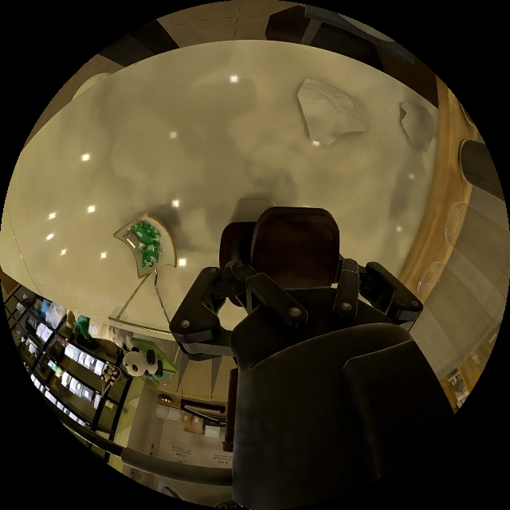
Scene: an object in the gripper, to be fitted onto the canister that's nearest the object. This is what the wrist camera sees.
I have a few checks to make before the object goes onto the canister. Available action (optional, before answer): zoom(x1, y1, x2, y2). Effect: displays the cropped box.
zoom(180, 160, 460, 440)
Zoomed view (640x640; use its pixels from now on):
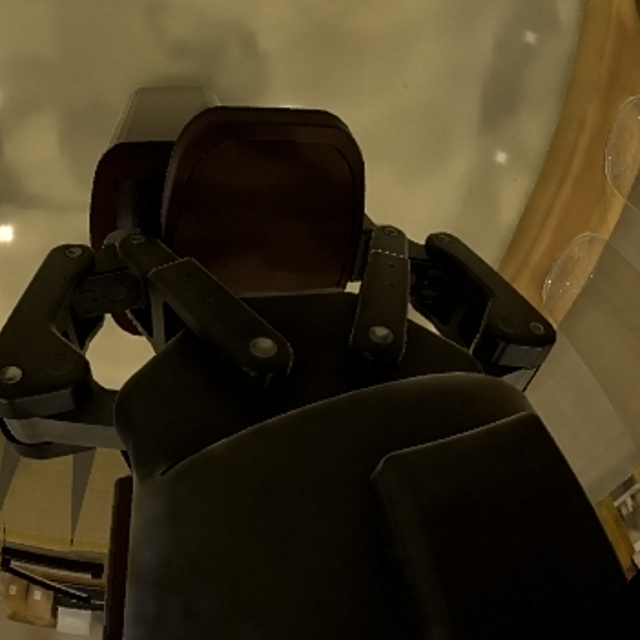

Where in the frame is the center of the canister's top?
(174, 254)

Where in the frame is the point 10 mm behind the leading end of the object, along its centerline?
(264, 257)

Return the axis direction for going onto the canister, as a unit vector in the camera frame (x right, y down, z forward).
[0.00, -0.49, 0.87]

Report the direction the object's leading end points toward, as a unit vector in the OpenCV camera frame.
[0.01, -0.49, 0.87]

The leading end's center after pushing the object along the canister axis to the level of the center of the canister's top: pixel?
(254, 228)

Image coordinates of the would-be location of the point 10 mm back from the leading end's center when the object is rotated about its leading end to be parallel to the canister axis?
(264, 256)

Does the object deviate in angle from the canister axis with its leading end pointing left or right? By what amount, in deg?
Right, 1 degree

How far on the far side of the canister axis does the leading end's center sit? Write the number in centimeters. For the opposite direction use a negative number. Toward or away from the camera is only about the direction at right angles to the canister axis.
-0.56

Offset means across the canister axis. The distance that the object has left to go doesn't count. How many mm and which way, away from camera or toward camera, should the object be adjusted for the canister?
5.6 mm away from the camera.

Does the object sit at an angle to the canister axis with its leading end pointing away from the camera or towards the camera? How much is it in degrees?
0 degrees

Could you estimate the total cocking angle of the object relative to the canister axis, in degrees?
1 degree
